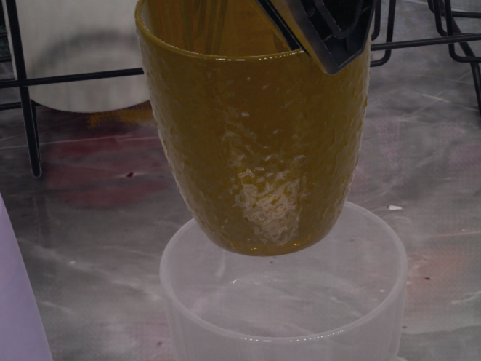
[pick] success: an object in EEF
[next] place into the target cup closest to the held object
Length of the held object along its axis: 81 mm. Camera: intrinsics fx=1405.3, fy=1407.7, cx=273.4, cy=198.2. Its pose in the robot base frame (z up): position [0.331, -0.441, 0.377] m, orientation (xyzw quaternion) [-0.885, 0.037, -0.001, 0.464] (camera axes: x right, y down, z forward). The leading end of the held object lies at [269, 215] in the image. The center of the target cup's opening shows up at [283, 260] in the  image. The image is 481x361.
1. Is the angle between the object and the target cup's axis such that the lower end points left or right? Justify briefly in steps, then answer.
Lower end at [269, 215]
50 mm back along its center line: [259, 88]
If it were straight, that would be at [263, 87]
The difference has a component of 4.7 px left
At about 3.12 px/mm, that's 4.7 / 3.12 = 1.5 mm
Its top leans asin(1.5 / 50) = 2° that way, so its lower end points right
Final answer: right
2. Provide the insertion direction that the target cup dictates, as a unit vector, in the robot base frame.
[0.00, 0.00, -1.00]
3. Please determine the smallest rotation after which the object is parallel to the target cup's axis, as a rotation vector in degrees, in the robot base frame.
[0, 2, 0]
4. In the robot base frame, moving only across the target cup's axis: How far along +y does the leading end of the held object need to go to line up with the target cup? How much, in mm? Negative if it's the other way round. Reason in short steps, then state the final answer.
Move right ≈ 4.2 mm, along [1.00, -0.04, 0.00]
Move farther from the camera ≈ -13.5 mm, along [0.04, 1.00, 0.00]
y: 4.2 × -0.04 + -13.5 × 1.0 = -13.7 mm
Final answer: -13.7
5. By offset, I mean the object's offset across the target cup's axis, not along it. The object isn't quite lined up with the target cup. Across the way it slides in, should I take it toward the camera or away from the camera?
toward
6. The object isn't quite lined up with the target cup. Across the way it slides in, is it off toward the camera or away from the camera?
away
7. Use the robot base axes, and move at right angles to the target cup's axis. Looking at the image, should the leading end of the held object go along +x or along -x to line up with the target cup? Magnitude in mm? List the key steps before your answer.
Move right ≈ 4.2 mm, along [1.00, -0.04, 0.00]
Move farther from the camera ≈ -13.5 mm, along [0.04, 1.00, 0.00]
x: 4.2 × 1.0 + -13.5 × 0.04 = 3.7 mm
Final answer: 3.7 mm +x
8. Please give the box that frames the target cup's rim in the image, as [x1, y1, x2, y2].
[167, 195, 399, 335]
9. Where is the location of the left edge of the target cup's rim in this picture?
[166, 265]
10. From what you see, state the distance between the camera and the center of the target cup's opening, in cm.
47.3 cm
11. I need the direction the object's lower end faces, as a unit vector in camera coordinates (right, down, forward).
[0.06, 0.82, 0.57]
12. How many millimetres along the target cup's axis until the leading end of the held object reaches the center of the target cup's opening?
9.3 mm
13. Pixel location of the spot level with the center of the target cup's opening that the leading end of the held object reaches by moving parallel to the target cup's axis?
[270, 237]
